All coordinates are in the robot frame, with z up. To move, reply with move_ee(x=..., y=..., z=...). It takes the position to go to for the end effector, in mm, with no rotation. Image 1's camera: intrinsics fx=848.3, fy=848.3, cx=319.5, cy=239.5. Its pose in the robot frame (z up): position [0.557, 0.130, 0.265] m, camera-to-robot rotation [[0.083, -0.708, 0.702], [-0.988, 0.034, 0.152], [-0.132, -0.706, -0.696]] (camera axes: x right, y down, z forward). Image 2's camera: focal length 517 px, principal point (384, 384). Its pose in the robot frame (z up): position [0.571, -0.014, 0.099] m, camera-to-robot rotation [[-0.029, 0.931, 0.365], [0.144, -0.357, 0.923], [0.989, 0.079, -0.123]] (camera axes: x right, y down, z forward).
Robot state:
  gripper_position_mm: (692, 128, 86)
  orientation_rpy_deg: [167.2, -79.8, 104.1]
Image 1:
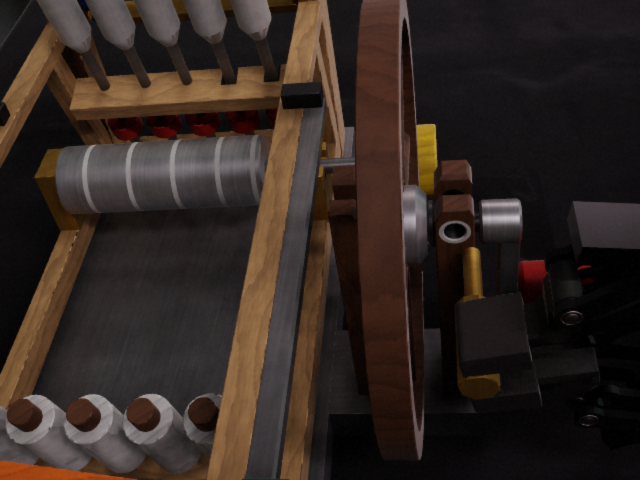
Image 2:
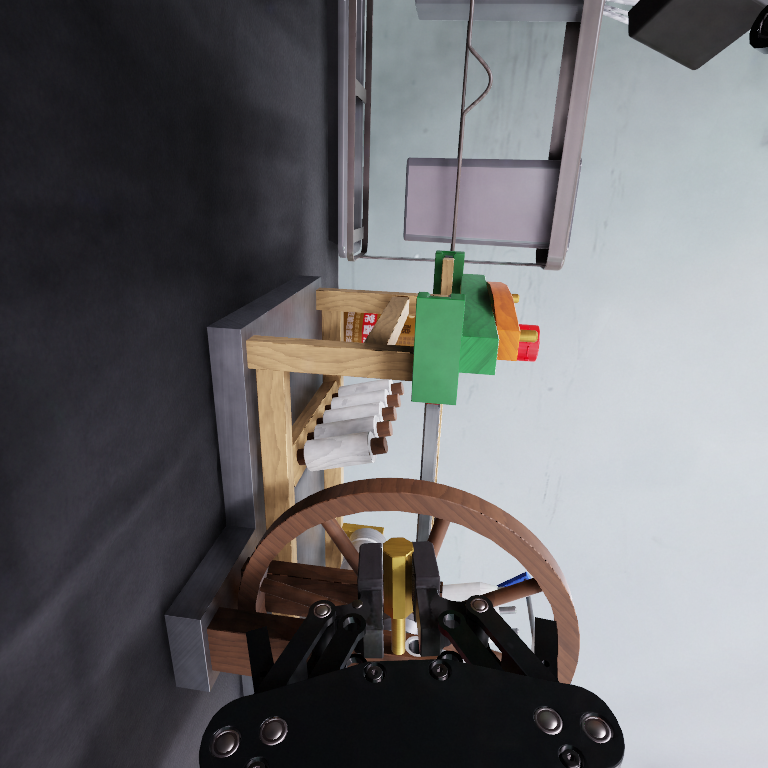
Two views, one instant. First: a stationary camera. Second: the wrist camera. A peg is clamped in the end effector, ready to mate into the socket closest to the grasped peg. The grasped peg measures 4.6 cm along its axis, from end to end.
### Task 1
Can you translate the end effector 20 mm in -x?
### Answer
move_ee(x=672, y=128, z=86)
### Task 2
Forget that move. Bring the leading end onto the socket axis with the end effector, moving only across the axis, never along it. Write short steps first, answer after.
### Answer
Now at (692, 128, 86)
Move by (0, 4, 6)
x: 692 + 0 = 692
y: 128 + 4 = 132
z: 86 + 6 = 92
Answer: move_ee(x=692, y=132, z=92)
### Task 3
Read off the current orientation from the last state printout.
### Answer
[167.2, -79.8, 104.1]
